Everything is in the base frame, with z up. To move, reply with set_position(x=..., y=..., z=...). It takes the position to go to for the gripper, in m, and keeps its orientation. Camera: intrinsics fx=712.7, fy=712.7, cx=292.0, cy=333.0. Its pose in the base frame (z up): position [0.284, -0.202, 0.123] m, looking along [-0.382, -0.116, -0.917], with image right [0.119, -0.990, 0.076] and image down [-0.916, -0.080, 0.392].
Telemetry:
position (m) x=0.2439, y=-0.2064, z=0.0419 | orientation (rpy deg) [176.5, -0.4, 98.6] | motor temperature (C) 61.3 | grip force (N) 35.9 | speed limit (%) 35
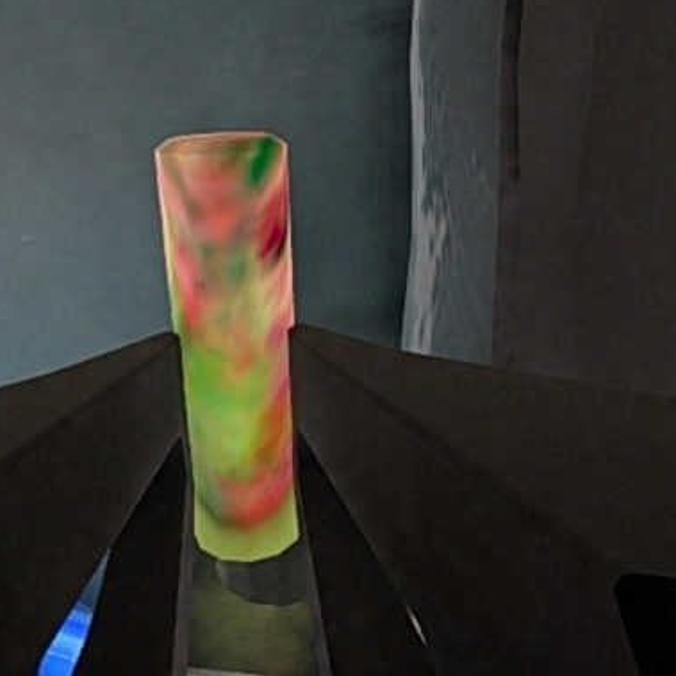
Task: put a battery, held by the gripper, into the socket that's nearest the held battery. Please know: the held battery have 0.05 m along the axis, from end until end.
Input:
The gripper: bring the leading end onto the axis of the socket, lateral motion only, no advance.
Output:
set_position(x=0.2445, y=-0.2100, z=0.0435)
